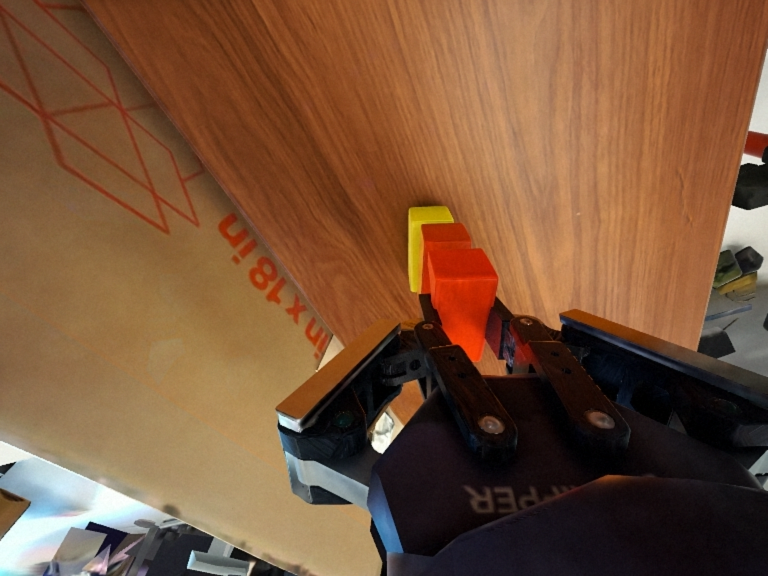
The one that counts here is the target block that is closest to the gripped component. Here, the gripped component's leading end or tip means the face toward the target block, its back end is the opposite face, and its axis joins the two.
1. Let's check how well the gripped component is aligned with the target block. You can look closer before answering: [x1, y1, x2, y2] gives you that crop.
[330, 190, 510, 370]
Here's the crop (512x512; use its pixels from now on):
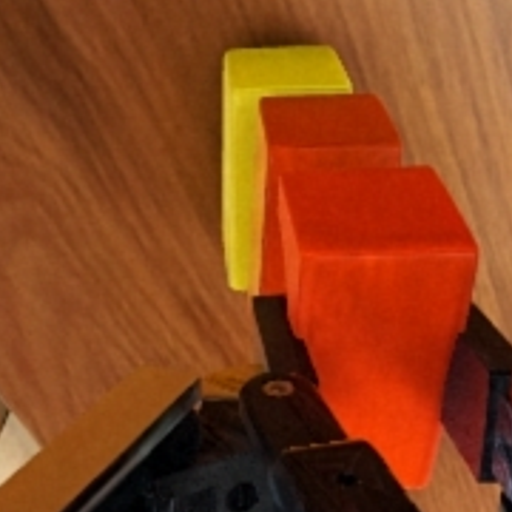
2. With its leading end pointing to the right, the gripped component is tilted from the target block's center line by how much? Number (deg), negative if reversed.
0.1
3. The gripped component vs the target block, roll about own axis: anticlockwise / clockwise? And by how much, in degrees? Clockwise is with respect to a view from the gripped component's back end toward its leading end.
anticlockwise, 1.2°
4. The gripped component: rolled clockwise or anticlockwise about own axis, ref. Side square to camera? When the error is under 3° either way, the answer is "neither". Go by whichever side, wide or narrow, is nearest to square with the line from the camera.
clockwise
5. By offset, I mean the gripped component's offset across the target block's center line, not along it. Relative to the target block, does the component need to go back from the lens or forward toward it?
Back from the lens, 3 mm.
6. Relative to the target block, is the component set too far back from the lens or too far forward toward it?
Too far forward toward the lens, 3 mm.
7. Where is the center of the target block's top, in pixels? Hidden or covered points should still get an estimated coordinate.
(323, 263)
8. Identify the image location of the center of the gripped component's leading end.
(342, 290)
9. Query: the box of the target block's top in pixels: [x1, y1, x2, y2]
[254, 141, 406, 363]
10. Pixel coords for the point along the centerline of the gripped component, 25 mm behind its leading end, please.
(366, 371)
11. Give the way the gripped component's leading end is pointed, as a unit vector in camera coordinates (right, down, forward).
[0.00, -0.59, 0.81]
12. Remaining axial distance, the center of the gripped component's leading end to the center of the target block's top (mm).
16 mm
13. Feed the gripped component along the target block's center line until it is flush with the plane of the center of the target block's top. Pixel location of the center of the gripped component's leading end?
(330, 248)
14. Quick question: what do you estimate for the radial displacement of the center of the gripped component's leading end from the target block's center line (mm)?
4 mm
